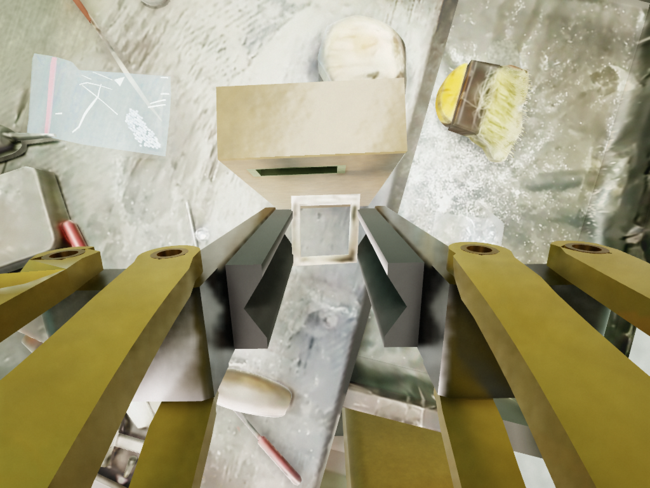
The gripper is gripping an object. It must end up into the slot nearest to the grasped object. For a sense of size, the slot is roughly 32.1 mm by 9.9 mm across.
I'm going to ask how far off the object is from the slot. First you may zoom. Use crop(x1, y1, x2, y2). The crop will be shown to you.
crop(200, 100, 440, 340)
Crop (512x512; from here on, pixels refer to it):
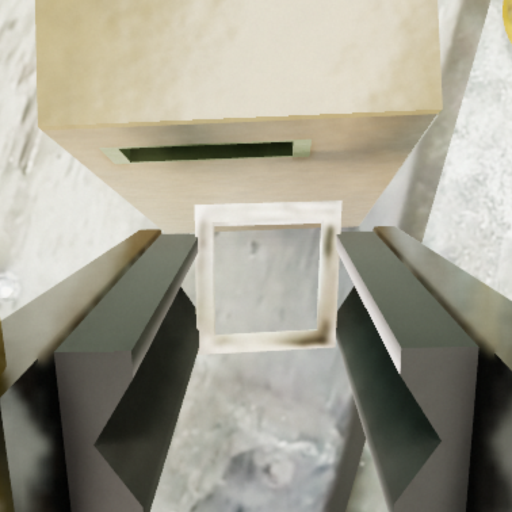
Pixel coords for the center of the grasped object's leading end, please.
(268, 205)
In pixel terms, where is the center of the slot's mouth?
(208, 152)
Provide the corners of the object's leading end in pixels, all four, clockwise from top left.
(194, 204), (341, 200), (338, 205), (197, 209)
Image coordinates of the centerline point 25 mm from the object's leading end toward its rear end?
(271, 334)
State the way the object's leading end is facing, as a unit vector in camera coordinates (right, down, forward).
[-0.03, -1.00, 0.00]
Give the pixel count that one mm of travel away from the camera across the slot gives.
1.5
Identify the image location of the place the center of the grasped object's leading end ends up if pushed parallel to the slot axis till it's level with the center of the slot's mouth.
(266, 154)
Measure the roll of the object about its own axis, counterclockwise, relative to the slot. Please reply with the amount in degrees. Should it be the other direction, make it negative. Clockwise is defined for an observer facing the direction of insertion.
-2.0
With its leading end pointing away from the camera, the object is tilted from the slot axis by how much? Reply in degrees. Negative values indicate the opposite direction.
-1.8
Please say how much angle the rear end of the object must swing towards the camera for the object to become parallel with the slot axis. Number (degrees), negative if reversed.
1.8
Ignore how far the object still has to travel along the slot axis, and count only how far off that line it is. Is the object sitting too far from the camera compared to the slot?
Yes
